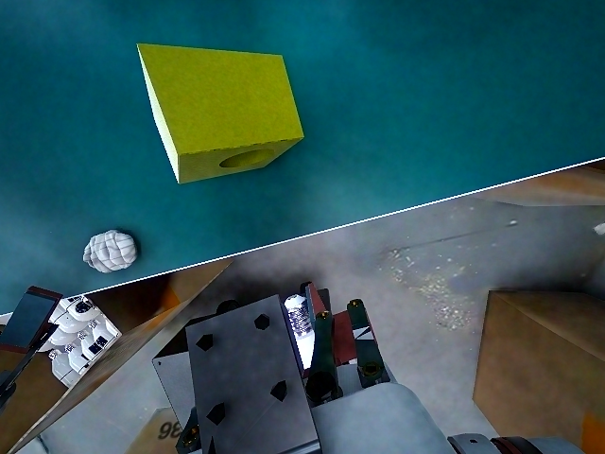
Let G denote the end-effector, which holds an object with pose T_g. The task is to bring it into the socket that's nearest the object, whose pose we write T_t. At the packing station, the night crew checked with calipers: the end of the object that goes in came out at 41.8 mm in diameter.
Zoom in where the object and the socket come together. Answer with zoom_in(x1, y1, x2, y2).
zoom_in(130, 50, 470, 390)
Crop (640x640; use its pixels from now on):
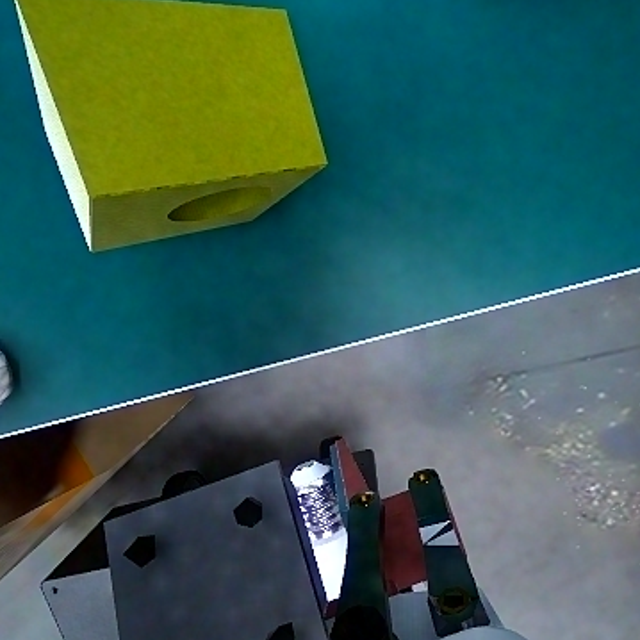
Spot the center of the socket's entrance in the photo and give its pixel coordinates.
(221, 205)
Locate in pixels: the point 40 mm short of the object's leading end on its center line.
(335, 550)
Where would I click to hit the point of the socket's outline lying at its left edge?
(168, 218)
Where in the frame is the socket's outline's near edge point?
(217, 192)
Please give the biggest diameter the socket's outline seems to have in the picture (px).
109 px
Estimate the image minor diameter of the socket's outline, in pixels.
24 px
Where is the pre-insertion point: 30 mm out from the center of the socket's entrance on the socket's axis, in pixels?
(244, 277)
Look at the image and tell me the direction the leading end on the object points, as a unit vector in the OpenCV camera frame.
[-0.33, -0.94, 0.01]
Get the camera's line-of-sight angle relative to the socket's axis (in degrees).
78°
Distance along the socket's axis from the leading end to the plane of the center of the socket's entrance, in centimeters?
11.59 cm
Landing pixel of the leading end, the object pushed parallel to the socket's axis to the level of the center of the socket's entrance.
(221, 203)
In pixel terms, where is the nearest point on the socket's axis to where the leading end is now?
(303, 463)
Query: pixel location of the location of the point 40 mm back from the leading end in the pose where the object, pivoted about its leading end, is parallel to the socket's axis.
(329, 543)
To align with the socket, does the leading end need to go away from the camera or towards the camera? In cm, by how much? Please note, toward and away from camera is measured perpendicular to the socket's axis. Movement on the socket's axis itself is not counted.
Can't tell exactly from this view: probably between 0.90 cm towards and 0.50 cm away. A closer look or another angle would help.
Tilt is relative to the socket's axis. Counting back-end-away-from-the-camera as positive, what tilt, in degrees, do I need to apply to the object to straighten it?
10 degrees
